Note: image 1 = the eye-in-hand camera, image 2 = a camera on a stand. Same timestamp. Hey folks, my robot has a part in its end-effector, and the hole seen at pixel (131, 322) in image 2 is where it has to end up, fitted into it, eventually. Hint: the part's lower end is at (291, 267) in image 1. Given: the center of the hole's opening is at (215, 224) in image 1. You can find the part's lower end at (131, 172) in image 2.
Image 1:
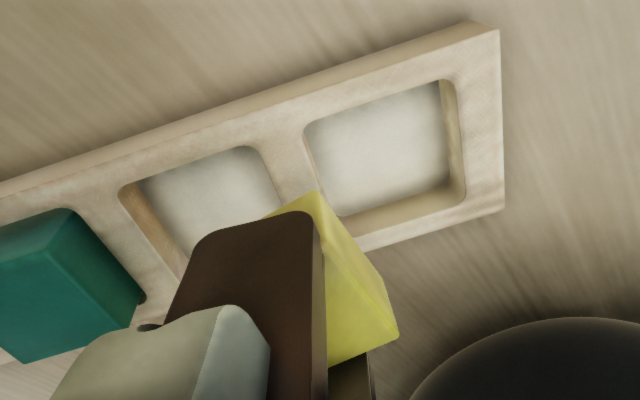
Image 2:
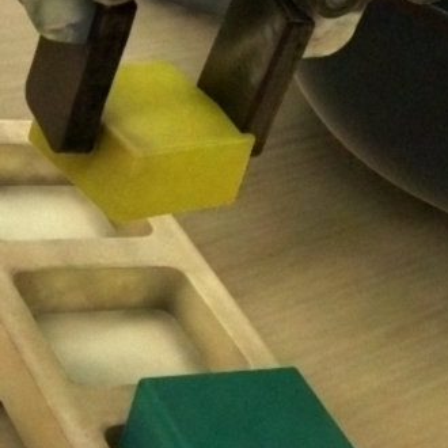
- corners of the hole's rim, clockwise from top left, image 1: (109, 189), (253, 141), (304, 254), (185, 290)
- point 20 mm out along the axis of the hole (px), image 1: (206, 276)
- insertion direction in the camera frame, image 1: [-0.11, -0.55, 0.83]
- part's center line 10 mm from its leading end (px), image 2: (143, 131)
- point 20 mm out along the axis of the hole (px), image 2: (155, 241)
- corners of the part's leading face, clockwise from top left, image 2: (24, 139), (146, 124), (235, 204), (113, 226)
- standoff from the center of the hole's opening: 23.6 mm
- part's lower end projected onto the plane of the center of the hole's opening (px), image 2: (105, 265)
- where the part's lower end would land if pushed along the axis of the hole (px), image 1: (286, 208)

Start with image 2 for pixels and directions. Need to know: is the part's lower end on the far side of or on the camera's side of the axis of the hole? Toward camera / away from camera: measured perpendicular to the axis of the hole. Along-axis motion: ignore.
far side

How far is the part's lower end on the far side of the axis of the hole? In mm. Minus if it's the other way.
18.6

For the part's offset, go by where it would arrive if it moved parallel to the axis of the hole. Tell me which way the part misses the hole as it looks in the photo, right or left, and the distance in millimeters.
Left, 8.5 millimeters

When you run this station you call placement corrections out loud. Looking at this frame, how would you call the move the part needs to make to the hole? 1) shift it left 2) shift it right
2

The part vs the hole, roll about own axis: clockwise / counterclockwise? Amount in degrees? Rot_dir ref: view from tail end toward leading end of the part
13.7° counterclockwise

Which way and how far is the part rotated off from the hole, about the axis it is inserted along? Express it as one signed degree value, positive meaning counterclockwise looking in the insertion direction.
+13.7°

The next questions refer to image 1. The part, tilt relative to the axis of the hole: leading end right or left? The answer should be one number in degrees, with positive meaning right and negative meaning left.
0.9

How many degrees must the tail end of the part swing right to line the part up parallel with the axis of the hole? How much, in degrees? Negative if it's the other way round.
0.9
